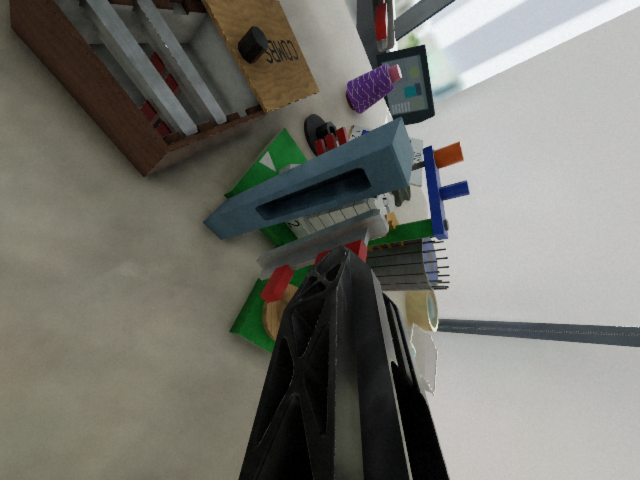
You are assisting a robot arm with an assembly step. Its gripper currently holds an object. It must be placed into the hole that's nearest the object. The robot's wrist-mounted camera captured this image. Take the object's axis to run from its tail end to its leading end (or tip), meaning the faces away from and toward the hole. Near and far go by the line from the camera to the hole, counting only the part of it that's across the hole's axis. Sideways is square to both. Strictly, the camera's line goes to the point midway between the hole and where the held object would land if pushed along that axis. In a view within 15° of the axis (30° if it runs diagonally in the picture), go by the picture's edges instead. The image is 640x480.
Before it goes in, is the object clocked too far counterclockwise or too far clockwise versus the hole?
counterclockwise

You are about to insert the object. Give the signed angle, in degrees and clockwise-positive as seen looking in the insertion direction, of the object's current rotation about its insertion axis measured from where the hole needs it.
-3°

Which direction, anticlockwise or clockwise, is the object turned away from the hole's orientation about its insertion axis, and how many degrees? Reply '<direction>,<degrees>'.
anticlockwise,3

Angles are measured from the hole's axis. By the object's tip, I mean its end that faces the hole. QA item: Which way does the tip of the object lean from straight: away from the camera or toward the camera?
The tip leans 12° away from the camera.

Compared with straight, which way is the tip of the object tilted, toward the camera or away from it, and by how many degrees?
Away from the camera, 12°

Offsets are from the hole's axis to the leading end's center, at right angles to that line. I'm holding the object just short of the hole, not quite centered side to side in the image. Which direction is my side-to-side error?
Rightward.

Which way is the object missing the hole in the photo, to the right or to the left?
It's missing it to the right.

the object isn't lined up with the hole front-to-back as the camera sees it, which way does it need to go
forward, toward the camera

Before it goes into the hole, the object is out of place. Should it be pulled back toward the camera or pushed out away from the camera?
Pulled back
